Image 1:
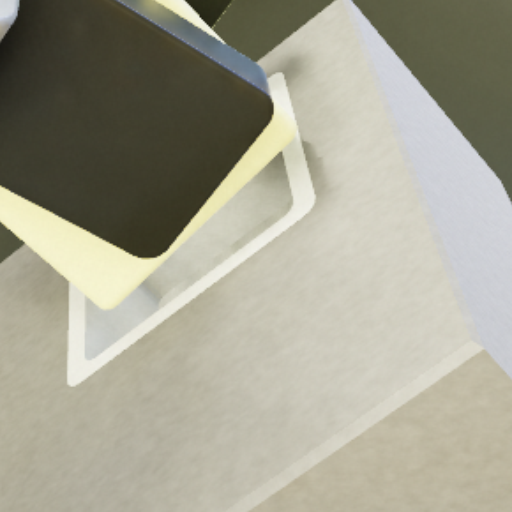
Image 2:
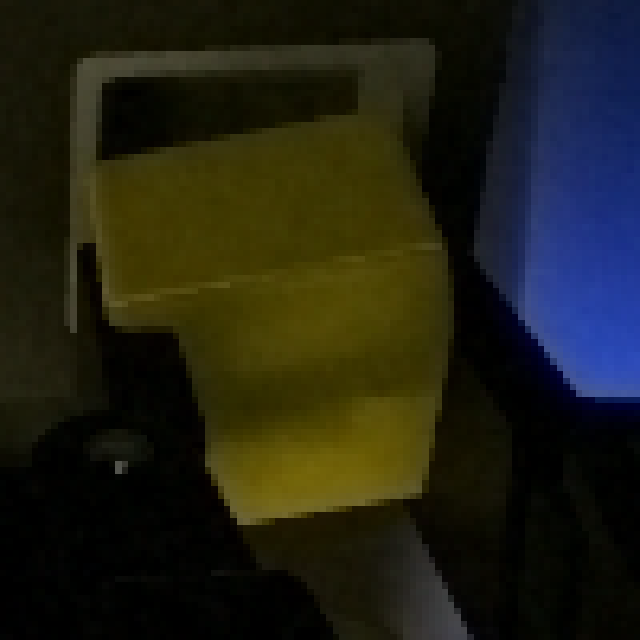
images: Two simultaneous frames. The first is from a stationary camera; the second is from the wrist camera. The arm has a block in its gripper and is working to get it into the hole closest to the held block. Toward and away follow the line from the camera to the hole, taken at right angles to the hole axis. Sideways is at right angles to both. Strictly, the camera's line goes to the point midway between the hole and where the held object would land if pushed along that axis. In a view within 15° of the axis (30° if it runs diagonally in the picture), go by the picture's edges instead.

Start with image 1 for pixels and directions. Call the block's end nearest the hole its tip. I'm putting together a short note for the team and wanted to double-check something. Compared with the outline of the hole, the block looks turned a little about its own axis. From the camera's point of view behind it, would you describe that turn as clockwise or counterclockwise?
Counterclockwise

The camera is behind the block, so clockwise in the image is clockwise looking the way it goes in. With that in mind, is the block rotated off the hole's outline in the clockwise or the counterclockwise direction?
It's rotated off in the counterclockwise direction.

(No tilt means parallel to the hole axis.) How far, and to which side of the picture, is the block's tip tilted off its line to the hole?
2° to the right

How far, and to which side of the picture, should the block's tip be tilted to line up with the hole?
2° to the left

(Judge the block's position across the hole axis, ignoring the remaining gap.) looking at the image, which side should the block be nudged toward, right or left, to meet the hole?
left

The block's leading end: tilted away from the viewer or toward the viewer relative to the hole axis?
Away

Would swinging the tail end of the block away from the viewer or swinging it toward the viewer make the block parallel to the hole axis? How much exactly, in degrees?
3 degrees away
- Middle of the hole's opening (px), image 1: (180, 220)
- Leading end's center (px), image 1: (174, 176)
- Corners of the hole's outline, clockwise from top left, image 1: (85, 230), (267, 89), (295, 208), (84, 365)
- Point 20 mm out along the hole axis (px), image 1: (55, 94)
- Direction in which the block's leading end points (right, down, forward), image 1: [0.62, 0.59, 0.52]
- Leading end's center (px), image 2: (255, 247)
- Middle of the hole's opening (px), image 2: (245, 194)
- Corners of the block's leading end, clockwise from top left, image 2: (83, 157), (389, 99), (416, 331), (133, 381)
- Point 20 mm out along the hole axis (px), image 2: (293, 329)
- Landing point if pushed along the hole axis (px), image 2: (245, 219)
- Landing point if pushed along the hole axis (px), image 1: (201, 203)

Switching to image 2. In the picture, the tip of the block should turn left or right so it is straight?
left

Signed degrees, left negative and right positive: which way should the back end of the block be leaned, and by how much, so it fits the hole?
+3°
